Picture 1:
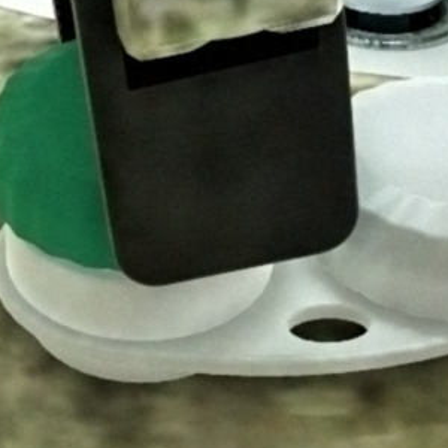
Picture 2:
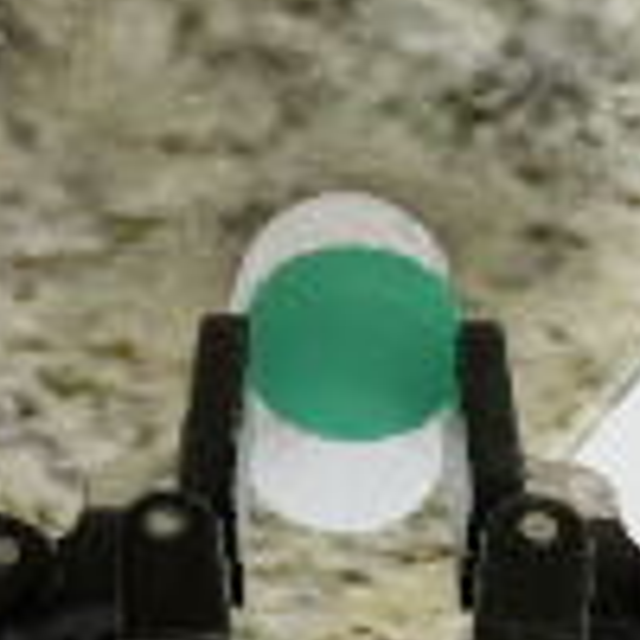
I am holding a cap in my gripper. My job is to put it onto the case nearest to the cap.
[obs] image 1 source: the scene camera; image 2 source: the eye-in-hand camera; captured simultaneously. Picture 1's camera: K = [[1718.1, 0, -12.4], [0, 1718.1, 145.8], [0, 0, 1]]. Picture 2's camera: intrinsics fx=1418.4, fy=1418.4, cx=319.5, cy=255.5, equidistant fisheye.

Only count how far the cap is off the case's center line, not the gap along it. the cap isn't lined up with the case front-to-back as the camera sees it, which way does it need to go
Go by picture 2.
forward, toward the camera

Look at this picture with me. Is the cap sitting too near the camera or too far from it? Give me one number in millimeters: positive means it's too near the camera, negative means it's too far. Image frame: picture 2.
-0.8 mm

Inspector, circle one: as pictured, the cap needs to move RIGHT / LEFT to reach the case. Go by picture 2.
Left
